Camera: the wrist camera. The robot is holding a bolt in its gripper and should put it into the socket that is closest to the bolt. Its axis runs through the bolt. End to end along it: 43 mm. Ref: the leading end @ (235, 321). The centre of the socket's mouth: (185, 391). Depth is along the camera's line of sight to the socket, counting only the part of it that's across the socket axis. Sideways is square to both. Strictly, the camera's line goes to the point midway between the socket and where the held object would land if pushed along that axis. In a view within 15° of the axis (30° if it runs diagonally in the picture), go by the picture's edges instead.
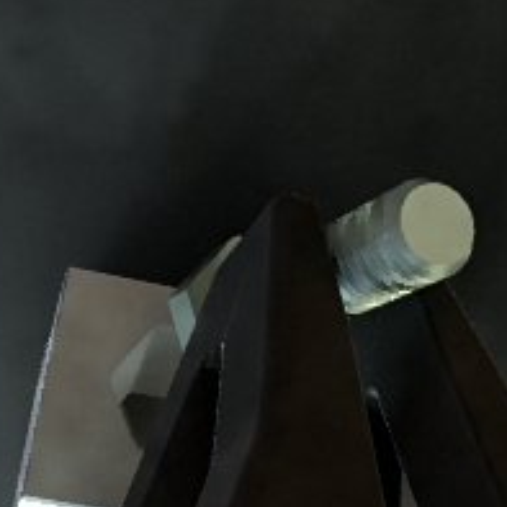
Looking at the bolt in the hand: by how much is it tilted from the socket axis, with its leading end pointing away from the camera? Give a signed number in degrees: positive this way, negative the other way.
5

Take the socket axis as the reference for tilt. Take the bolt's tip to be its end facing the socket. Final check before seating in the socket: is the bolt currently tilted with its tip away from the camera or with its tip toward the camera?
It is tilted with its tip 5° away from the camera.

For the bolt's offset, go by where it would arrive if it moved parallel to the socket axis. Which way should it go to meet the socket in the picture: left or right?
Left

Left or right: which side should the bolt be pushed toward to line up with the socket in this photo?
left

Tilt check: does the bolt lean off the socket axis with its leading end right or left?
left

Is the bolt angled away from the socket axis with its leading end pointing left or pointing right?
left

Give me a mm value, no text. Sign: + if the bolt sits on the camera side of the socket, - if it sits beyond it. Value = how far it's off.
-4

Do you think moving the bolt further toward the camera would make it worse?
No
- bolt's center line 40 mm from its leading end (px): (419, 232)
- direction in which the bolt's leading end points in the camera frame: [-0.45, 0.22, 0.86]
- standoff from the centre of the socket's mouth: 14 mm
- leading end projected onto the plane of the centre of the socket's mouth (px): (211, 367)
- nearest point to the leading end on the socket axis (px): (207, 346)
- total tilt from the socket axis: 15 degrees
